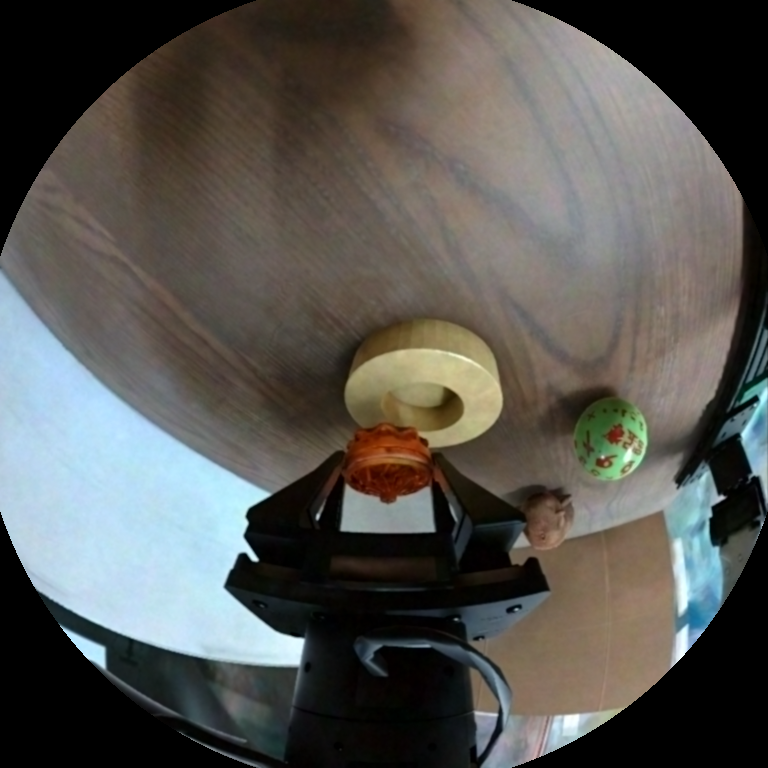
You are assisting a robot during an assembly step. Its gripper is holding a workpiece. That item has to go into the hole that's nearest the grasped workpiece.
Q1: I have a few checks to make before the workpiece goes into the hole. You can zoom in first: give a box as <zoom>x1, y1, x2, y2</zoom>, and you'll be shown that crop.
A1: <zoom>270, 350, 490, 570</zoom>
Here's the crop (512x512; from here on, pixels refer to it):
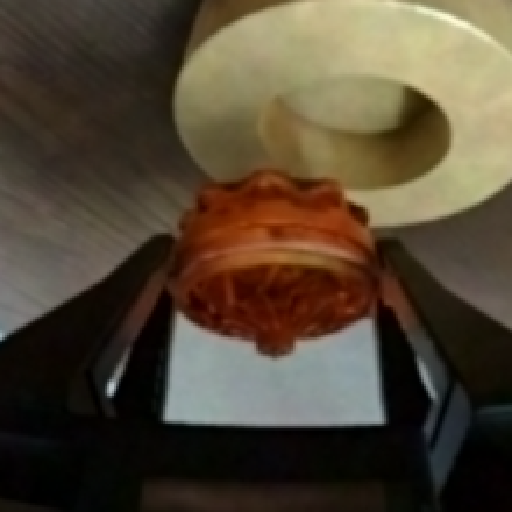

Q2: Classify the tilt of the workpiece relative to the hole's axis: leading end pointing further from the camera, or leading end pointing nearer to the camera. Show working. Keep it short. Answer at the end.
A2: Leading end at (274, 224)
30 mm back along its center line: (275, 329)
If it were straight, that would be at (258, 332)
The difference has a component of 2.9 px nearer to the camera
At about 1.32 px/mm, that's 2.9 / 1.32 = 2.2 mm
Its rear end leans asin(2.2 / 30) = 4° that way, so its leading end points further from the camera
Answer: further

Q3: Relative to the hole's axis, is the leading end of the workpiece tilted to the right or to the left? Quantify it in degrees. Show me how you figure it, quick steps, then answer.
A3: Leading end at (274, 224)
30 mm back along its center line: (275, 329)
If it were straight, that would be at (258, 332)
The difference has a component of 17.0 px to the right
At about 4.2 px/mm, that's 17.0 / 4.2 = 4.0 mm
Its rear end leans asin(4.0 / 30) = 8° that way, so its leading end points to the left
Answer: left, 8°

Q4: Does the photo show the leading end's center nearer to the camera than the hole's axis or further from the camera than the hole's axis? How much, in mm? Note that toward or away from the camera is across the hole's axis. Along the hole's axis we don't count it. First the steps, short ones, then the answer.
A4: Leading end at (274, 224), hole at (355, 139)
Gap along the axis ≈ 26.2 mm
Pushed straight in, it lands at (285, 144)
Its miss has a component of 12.2 px further from the camera
Scale that way ≈ 2.08 px/mm
Offset = 12.2 / 2.08 = 5.9 mm
Answer: further, 5.9 mm

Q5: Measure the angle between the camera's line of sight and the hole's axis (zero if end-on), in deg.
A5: 54°
